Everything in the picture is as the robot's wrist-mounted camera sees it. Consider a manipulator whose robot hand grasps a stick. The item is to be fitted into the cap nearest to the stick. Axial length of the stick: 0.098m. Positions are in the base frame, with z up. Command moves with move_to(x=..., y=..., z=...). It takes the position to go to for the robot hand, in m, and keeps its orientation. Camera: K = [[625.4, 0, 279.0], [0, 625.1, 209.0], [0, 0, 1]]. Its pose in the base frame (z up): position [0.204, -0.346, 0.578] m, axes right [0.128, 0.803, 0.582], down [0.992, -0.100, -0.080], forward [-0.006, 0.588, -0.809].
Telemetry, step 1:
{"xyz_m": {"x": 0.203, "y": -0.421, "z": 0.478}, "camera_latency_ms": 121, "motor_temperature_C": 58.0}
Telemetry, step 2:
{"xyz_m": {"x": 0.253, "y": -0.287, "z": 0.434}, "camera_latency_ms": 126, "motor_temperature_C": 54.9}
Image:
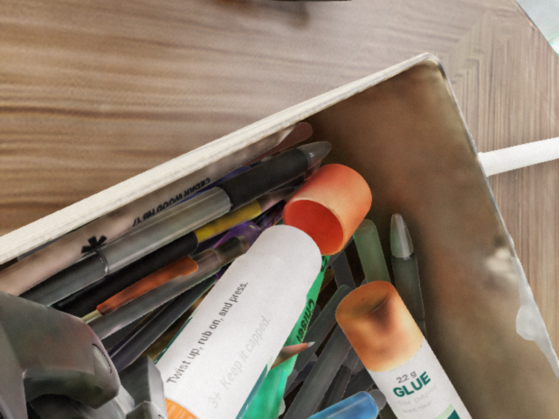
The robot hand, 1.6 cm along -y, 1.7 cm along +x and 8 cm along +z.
move_to(x=0.270, y=-0.303, z=0.514)
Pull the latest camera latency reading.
126 ms
